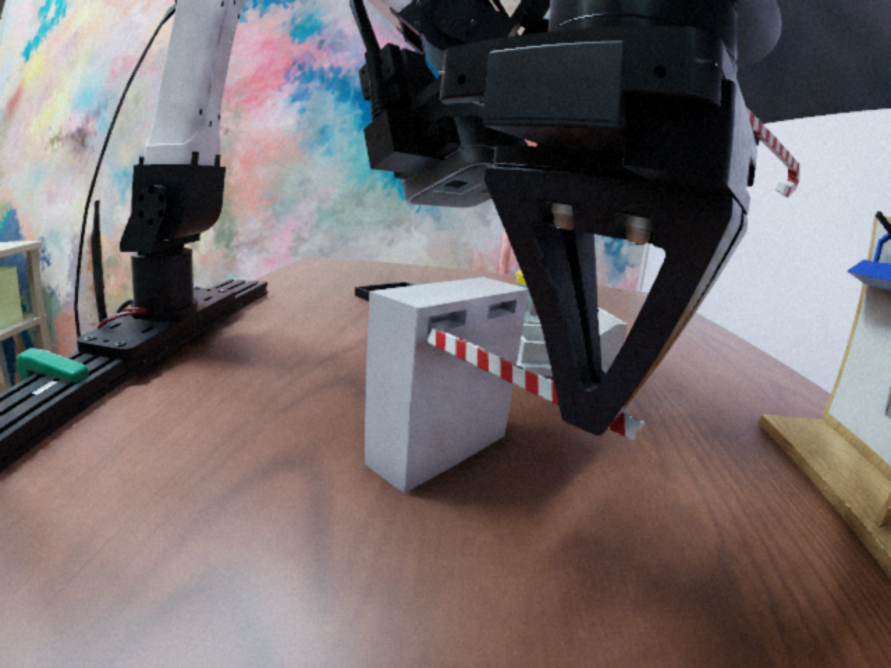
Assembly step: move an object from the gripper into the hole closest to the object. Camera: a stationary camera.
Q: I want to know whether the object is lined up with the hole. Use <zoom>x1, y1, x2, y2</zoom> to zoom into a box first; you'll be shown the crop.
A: <zoom>310, 220, 580, 490</zoom>
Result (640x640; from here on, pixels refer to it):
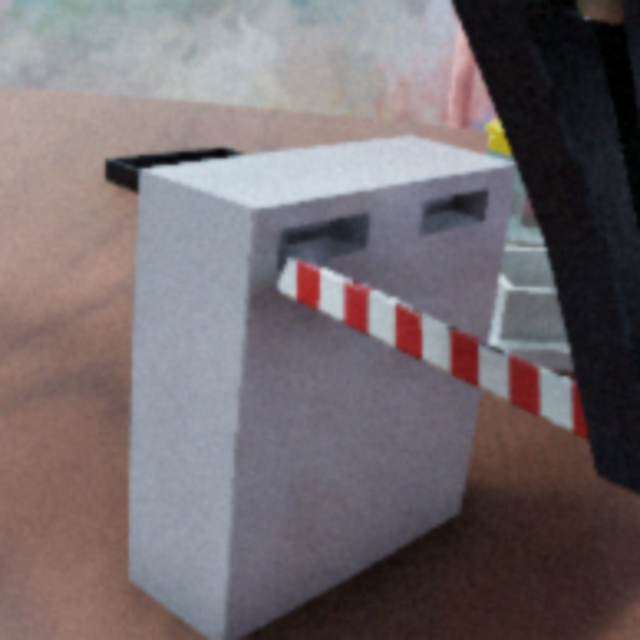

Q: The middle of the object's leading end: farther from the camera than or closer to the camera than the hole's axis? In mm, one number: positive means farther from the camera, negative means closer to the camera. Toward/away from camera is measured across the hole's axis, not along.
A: -5.9

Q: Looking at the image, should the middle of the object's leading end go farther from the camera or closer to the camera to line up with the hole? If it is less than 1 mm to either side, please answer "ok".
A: Farther

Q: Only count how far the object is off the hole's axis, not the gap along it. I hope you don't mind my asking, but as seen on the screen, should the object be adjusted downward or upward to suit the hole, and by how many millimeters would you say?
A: Upward, 8.2 mm

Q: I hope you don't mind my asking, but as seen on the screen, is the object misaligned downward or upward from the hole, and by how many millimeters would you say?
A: Downward, 8.2 mm

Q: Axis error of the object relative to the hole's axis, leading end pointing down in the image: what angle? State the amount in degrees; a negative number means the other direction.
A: -3

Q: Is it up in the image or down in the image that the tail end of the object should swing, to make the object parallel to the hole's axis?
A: Up

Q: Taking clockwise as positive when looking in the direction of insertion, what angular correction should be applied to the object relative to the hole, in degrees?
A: -24°

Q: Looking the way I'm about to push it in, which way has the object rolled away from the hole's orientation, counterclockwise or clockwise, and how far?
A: Clockwise, 24°.

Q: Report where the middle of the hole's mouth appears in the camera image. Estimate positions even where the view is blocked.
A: [325, 240]

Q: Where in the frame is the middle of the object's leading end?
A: [295, 275]

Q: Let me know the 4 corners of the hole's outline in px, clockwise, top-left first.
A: [280, 230], [371, 211], [366, 249], [276, 271]

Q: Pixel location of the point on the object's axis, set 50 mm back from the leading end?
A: [517, 377]

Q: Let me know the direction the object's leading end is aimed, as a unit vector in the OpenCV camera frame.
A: [-0.71, -0.32, 0.62]

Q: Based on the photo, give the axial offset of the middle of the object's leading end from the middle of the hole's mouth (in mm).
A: 0.9 mm

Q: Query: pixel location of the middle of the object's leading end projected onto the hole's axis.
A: [329, 241]

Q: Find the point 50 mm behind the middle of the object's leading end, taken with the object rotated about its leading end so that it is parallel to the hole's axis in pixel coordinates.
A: [523, 364]

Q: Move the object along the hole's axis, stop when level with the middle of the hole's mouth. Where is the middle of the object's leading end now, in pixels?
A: [292, 274]
